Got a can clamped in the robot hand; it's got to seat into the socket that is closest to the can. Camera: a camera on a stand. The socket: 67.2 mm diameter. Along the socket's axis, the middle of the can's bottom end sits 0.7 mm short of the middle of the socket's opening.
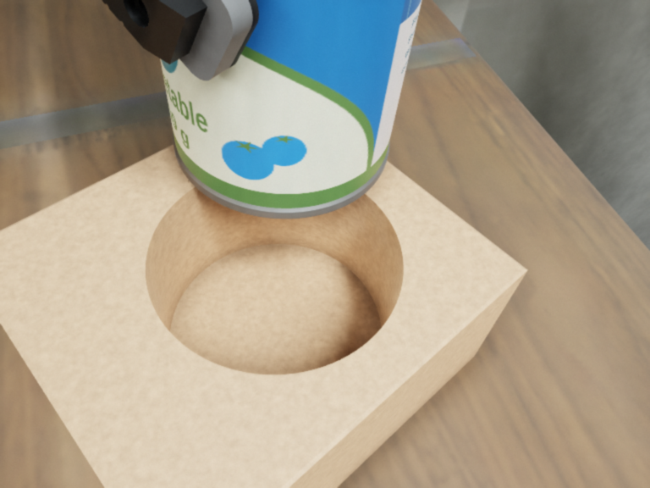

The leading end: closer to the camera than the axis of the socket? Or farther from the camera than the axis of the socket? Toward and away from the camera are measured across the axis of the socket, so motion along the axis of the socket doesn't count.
farther
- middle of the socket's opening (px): (276,255)
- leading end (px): (282,137)
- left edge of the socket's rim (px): (146,255)
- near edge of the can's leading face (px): (283,219)
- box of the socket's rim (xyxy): [145, 164, 403, 373]
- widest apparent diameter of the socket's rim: 258 px
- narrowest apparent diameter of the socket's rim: 209 px
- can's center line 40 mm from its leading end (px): (286,19)
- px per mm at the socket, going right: 3.8
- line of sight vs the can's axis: 48 degrees
